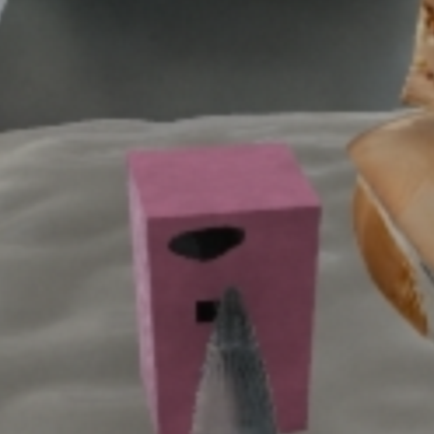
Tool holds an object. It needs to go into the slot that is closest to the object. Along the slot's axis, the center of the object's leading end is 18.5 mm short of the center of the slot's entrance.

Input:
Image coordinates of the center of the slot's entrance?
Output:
(207, 244)
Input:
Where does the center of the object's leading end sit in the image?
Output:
(232, 288)
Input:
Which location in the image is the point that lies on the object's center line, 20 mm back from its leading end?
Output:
(233, 355)
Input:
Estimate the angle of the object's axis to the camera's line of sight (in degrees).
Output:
36
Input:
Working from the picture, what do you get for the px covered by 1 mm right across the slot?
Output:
4.9
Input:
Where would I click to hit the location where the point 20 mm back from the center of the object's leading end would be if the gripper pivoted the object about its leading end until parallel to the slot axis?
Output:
(253, 343)
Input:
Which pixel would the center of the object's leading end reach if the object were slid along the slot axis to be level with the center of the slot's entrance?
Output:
(214, 244)
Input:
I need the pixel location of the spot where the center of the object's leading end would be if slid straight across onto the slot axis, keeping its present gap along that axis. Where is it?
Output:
(224, 289)
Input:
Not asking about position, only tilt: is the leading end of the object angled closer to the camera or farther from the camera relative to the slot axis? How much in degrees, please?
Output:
3° closer
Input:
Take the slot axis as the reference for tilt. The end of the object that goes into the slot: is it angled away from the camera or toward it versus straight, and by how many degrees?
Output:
Toward the camera, 3°
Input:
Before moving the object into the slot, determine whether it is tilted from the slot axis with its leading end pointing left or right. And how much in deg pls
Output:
12° right
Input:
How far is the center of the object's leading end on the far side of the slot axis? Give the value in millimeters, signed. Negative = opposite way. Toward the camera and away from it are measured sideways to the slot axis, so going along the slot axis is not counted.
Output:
0.6
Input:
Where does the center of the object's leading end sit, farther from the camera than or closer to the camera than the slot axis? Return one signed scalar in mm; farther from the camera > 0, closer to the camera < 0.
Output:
0.6
